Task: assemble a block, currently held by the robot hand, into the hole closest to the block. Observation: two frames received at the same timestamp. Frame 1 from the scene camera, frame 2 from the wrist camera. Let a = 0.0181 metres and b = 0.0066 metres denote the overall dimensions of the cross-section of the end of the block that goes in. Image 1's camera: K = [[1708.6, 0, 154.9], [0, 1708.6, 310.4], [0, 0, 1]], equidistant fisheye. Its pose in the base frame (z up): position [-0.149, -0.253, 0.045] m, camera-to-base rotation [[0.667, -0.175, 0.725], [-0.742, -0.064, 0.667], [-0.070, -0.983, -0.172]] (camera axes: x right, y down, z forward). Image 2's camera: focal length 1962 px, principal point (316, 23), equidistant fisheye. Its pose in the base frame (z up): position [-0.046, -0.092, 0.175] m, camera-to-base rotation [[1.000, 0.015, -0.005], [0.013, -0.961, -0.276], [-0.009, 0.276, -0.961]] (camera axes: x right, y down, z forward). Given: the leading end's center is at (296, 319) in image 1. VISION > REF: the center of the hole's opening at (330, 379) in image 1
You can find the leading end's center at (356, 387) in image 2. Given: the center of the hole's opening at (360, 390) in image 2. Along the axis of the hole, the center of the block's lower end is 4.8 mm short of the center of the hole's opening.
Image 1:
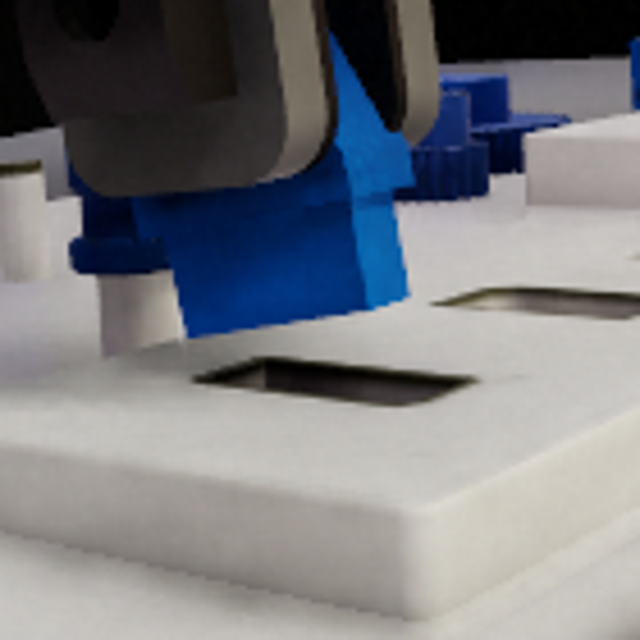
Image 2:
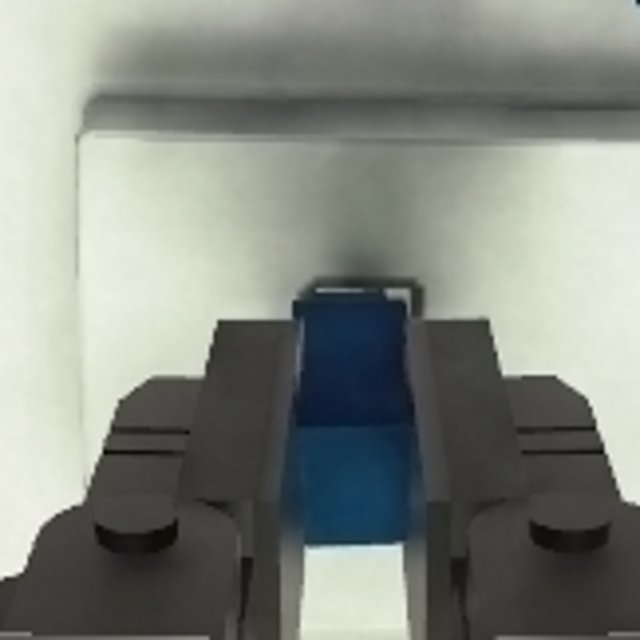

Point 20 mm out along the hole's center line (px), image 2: (363, 500)
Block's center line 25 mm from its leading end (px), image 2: (360, 481)

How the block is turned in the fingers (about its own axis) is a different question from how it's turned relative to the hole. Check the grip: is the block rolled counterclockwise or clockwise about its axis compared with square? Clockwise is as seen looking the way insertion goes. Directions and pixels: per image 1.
Counterclockwise

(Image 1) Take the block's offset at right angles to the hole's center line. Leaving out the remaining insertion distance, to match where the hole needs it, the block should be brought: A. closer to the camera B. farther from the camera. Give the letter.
A

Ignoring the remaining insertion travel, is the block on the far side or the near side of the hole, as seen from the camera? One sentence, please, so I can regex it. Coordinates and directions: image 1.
It is on the far side.
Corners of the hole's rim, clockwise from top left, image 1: (199, 379), (264, 359), (467, 380), (406, 403)

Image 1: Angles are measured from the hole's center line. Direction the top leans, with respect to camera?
Away from the camera.
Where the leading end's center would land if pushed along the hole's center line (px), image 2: (356, 363)
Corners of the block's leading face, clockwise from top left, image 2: (311, 292), (385, 286), (400, 480), (328, 486)
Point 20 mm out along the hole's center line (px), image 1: (316, 129)

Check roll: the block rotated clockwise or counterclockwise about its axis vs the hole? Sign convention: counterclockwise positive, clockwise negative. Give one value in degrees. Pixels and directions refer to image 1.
6

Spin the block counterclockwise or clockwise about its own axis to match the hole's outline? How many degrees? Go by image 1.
Clockwise, 6°
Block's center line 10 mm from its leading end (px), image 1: (272, 196)
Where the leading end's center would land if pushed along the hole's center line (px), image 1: (300, 378)

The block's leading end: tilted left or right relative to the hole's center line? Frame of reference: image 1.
Right
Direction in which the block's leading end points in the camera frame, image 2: [0.01, -0.10, 0.99]

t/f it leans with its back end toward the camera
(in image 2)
true

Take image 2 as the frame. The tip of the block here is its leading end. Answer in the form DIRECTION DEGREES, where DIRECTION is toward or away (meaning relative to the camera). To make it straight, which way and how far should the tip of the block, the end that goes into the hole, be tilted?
toward 10
